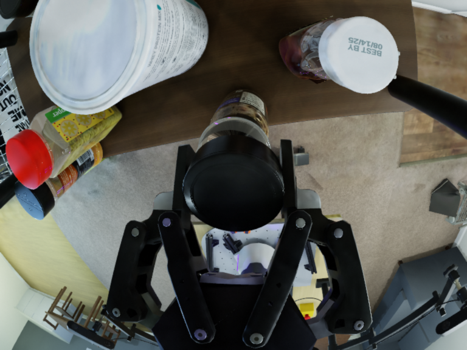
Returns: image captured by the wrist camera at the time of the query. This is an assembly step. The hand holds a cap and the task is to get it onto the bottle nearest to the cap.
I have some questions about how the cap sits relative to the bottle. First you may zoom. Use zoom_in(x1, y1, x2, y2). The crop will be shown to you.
zoom_in(160, 80, 310, 230)
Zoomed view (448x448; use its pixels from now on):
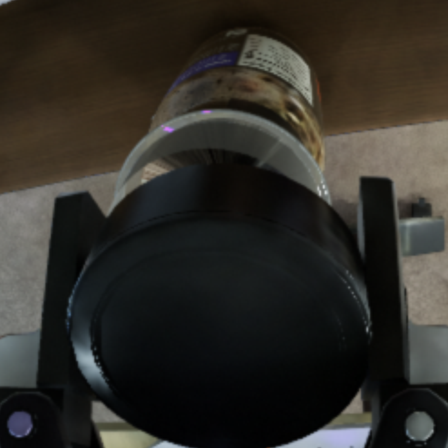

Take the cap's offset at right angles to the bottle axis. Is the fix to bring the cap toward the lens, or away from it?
Away from the lens, 3.4 mm.

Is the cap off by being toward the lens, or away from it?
Toward the lens, 3.4 mm.

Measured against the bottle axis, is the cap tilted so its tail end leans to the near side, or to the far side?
far side

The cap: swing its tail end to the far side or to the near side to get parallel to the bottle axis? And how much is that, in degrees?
near side, 3.9°

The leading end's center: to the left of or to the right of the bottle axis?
right

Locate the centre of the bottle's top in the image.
(220, 218)

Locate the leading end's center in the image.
(226, 287)

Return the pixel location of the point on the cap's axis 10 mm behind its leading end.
(221, 320)

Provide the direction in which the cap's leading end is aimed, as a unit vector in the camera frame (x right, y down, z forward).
[0.10, -0.58, 0.81]

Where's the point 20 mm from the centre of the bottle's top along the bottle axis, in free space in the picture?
(210, 260)

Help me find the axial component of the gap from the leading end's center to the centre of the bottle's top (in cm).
3.43 cm

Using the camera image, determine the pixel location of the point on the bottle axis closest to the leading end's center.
(202, 297)

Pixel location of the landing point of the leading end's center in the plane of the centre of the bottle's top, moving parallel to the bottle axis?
(240, 208)
